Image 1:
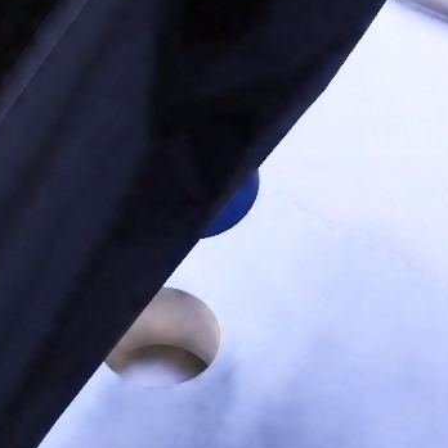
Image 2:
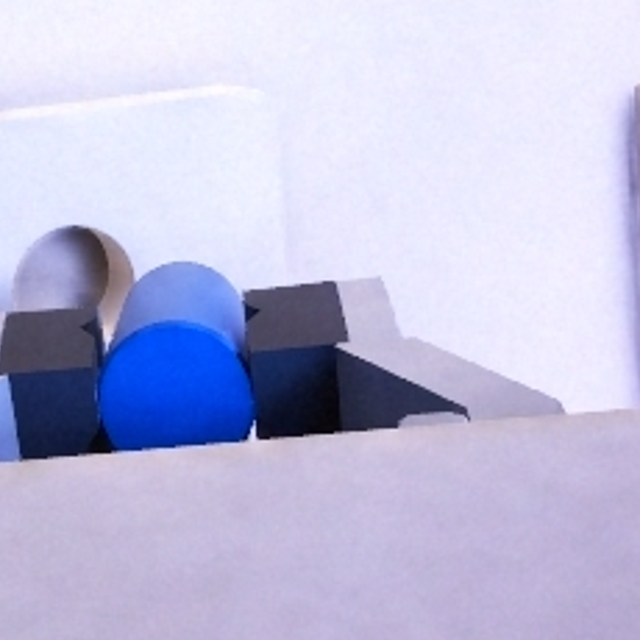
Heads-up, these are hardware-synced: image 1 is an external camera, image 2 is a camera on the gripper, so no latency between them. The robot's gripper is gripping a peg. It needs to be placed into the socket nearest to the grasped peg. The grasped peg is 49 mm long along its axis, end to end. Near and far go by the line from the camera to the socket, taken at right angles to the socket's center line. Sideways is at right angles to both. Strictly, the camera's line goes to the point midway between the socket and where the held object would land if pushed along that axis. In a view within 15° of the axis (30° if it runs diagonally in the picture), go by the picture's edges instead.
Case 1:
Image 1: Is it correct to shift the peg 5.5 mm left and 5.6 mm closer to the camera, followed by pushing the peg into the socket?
No. Tilt the peg's back end 13 degrees right and 14 degrees farther from the camera, pivoting on its leading end. Then make that move, and push it straight in.
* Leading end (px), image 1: (200, 186)
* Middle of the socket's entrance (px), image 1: (158, 335)
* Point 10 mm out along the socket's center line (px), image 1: (158, 290)
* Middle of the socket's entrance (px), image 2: (74, 288)
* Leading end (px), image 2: (183, 322)
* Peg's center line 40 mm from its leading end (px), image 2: (177, 383)
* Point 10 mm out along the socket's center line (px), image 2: (93, 300)
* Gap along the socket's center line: 24.6 mm
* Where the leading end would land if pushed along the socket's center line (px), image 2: (129, 291)
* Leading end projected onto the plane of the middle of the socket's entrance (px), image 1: (198, 303)
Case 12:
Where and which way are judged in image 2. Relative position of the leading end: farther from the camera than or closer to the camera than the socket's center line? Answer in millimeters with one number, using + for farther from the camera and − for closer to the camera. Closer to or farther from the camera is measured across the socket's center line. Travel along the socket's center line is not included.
7.0
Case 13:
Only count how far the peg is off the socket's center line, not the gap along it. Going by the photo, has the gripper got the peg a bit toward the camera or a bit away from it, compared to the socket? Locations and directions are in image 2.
A bit away from the camera, 7.0 mm.
